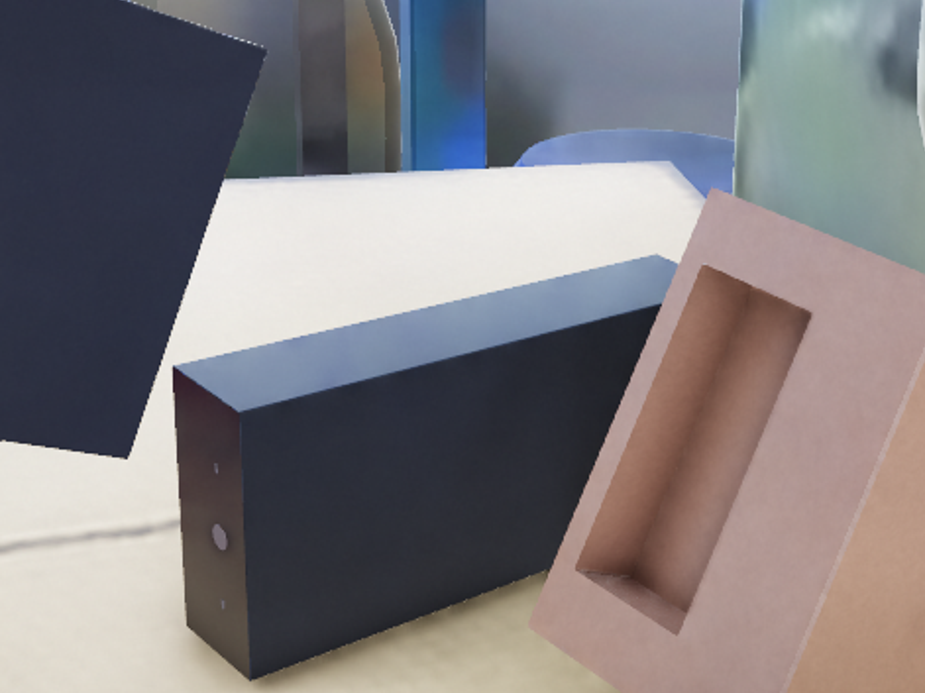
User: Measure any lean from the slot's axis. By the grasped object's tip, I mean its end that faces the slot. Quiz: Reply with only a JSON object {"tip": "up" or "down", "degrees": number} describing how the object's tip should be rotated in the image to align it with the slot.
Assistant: {"tip": "down", "degrees": 2}
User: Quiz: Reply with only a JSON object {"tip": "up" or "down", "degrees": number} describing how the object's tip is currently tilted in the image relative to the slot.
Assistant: {"tip": "up", "degrees": 2}
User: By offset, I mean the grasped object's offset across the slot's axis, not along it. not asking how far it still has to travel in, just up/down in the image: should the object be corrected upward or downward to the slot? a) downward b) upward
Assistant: a
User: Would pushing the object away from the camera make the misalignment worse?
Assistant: Yes
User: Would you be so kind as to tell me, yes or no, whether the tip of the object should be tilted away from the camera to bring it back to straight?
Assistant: Yes
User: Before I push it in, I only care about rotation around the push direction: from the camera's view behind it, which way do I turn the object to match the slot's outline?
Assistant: Clockwise
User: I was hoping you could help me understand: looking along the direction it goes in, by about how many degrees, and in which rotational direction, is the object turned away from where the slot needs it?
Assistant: 3° counterclockwise
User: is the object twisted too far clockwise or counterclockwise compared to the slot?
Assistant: counterclockwise
